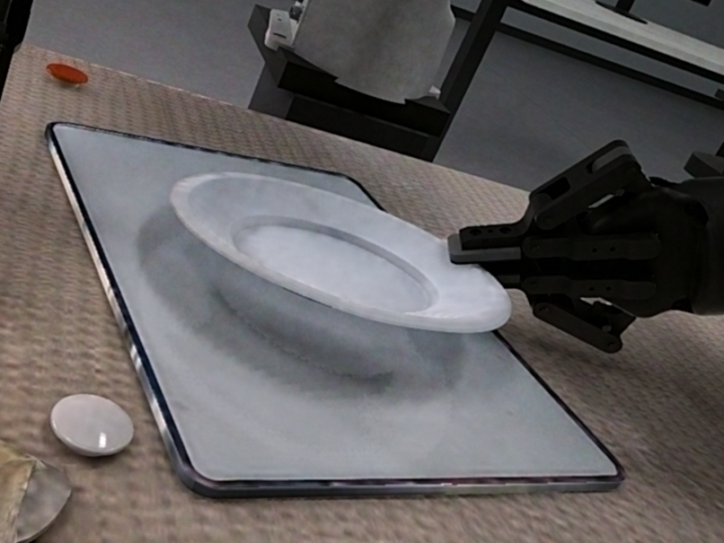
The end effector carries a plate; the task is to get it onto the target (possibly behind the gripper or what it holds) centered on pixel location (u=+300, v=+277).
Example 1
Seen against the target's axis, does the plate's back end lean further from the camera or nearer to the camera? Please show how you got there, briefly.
Leading end at [331, 269]
10 mm back along its center line: [337, 252]
If it were straight, that would be at [338, 253]
The difference has a component of 0.8 px further from the camera
At about 0.77 px/mm, that's 0.8 / 0.77 = 1.0 mm
Its back end leans asin(1.0 / 10) = 6° that way, so its leading end points nearer to the camera
Final answer: further
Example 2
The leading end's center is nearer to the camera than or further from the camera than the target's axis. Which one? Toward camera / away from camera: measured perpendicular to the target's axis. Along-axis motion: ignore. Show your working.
Leading end at [331, 269], target at [300, 277]
Gap along the axis ≈ 14.3 mm
Pushed straight on, it lands at [320, 292]
Its miss has a component of 5.1 px nearer to the camera
Scale that way ≈ 0.83 px/mm
Offset = 5.1 / 0.83 = 6.1 mm
Final answer: nearer
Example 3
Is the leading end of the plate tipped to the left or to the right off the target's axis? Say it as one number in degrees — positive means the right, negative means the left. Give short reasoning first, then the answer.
Leading end at [331, 269]
10 mm back along its center line: [337, 252]
If it were straight, that would be at [338, 253]
The difference has a component of 1.4 px to the left
At about 1.95 px/mm, that's 1.4 / 1.95 = 0.7 mm
Its back end leans asin(0.7 / 10) = 4° that way, so its leading end points to the right
Final answer: +4
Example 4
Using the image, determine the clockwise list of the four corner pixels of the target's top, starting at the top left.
[48, 122], [350, 178], [627, 478], [195, 485]
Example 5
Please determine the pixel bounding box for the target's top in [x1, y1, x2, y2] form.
[48, 122, 627, 485]
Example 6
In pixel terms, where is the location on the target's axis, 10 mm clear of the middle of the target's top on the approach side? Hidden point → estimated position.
[307, 261]
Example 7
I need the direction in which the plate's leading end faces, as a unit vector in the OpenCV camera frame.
[-0.30, 0.91, 0.27]
